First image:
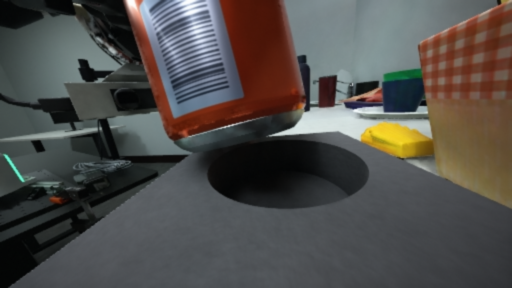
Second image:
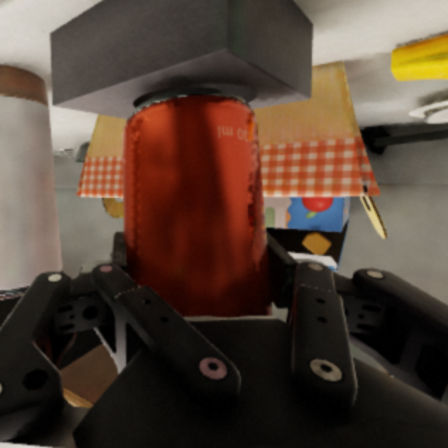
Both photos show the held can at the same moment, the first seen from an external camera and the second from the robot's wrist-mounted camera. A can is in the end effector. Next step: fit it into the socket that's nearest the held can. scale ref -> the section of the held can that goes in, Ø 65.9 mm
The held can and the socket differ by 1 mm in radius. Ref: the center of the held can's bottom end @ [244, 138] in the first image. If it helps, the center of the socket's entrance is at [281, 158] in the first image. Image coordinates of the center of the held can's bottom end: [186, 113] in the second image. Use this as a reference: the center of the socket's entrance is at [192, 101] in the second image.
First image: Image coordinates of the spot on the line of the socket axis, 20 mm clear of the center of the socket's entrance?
[278, 116]
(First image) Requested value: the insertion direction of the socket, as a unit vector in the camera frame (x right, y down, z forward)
[0.09, 0.96, 0.28]
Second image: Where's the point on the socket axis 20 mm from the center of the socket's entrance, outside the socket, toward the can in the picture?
[192, 137]
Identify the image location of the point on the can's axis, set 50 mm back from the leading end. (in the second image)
[190, 209]
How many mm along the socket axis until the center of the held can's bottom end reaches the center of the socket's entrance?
9.6 mm
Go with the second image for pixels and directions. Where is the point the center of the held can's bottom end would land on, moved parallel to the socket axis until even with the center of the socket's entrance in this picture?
[186, 93]
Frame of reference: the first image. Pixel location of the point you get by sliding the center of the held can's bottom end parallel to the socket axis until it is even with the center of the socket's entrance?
[246, 155]
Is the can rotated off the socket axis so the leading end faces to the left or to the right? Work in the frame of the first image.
right
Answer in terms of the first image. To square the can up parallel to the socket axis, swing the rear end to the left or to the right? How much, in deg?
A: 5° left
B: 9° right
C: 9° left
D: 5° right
B
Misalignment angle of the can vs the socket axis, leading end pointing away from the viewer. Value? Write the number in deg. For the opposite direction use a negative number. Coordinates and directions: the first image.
-10
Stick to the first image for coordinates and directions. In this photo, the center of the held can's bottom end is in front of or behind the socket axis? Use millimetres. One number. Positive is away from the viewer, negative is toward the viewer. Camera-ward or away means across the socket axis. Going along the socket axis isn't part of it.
7.7
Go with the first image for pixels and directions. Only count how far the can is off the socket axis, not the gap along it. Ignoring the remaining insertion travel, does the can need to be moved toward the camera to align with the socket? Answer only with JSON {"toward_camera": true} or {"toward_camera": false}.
{"toward_camera": true}
